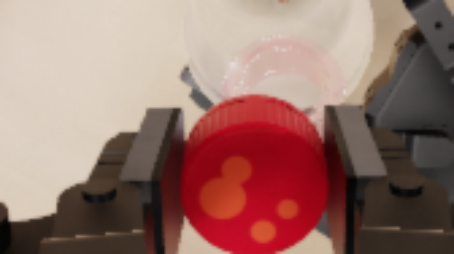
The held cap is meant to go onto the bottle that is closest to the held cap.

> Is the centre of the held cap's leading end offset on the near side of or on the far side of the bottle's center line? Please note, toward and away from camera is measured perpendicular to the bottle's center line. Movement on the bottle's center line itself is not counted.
Near side
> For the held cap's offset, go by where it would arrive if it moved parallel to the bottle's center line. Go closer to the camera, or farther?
Farther.
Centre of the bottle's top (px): (285, 115)
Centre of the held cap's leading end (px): (254, 160)
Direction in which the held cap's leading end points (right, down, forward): [-0.04, -0.37, 0.93]
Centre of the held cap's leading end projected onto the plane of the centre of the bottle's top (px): (251, 104)
